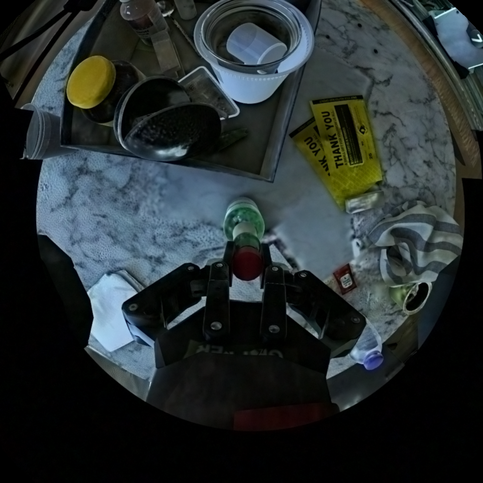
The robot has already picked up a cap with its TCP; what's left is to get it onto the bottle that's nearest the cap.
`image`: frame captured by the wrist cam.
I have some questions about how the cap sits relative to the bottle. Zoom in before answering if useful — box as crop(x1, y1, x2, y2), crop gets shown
crop(210, 210, 310, 310)
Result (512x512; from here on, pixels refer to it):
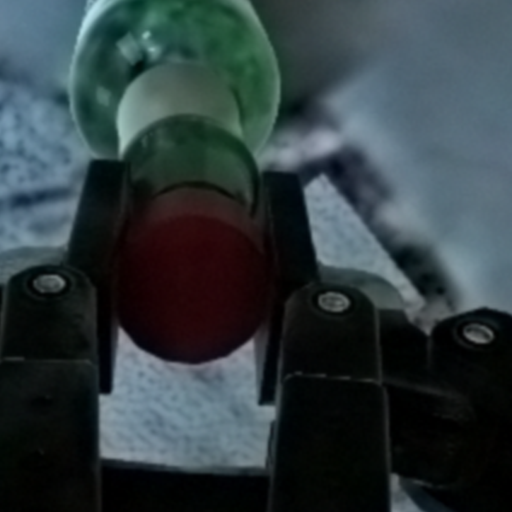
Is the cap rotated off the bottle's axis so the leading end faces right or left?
Right
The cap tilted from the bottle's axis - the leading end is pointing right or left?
Right
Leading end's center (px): [191, 257]
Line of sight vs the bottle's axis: 23 degrees
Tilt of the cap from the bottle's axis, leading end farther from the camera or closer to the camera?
Farther
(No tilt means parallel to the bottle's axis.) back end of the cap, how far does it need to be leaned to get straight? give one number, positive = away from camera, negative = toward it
+4°
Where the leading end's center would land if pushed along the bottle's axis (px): [191, 253]
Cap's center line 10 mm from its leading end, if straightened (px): [194, 284]
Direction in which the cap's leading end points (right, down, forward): [0.04, -0.26, 0.96]
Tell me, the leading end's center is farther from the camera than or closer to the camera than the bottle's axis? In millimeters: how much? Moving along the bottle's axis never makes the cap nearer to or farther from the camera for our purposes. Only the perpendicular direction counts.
Farther, 3 mm
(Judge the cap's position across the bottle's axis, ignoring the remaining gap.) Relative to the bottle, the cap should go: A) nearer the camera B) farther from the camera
A
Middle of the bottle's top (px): [192, 233]
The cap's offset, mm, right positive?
-1 mm
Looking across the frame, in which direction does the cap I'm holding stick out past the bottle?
To the left.
